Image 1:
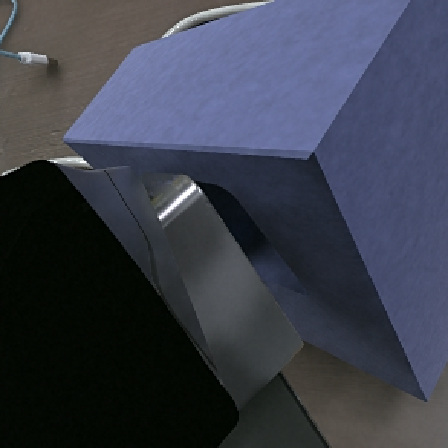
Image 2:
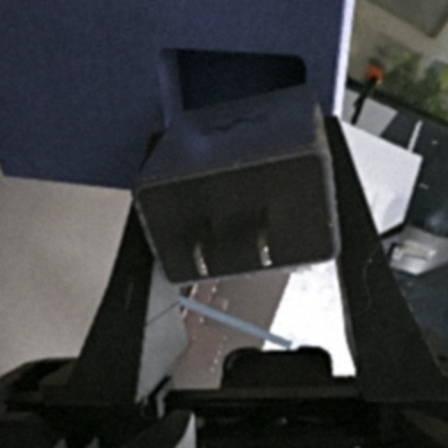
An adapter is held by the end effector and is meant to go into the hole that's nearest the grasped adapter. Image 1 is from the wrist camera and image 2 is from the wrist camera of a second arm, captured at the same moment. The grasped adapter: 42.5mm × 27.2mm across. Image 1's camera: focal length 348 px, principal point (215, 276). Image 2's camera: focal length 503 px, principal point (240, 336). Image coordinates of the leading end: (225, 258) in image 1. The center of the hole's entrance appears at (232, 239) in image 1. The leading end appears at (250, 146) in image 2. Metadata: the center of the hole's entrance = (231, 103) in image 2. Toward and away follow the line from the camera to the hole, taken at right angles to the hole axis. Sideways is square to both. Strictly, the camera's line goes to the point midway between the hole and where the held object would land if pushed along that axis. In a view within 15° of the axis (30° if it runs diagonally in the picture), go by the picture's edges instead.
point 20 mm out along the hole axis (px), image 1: (187, 309)
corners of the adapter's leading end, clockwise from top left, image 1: (142, 169), (194, 172), (311, 349), (242, 303)
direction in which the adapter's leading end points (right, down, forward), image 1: [0.72, -0.67, 0.17]
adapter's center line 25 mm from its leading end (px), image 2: (245, 177)
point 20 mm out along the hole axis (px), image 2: (212, 134)
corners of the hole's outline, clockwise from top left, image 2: (154, 46), (307, 55), (301, 154), (168, 142)
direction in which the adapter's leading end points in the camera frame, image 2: [0.07, -0.62, 0.78]
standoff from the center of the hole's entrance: 7.4 mm
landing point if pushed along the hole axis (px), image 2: (255, 134)
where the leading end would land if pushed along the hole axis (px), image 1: (244, 228)
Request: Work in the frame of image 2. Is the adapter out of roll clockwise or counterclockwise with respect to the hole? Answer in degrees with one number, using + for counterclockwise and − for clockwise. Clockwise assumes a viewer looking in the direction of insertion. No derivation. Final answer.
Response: 13
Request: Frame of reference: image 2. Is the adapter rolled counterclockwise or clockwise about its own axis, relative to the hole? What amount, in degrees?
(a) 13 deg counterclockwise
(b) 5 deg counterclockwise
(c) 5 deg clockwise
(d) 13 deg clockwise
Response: a
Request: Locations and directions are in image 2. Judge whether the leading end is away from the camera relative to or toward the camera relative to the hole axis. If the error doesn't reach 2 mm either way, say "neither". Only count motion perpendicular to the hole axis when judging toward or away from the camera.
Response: away
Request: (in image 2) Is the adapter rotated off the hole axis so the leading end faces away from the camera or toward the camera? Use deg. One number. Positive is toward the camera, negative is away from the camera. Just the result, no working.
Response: -13
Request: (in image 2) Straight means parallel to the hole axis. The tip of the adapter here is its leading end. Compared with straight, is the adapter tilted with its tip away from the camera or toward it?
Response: It's tilted with its tip away from the camera.
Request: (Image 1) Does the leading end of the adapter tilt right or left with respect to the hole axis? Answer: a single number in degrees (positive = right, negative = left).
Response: 14
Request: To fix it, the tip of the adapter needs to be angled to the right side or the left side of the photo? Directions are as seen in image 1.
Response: It needs to be angled to the left side.
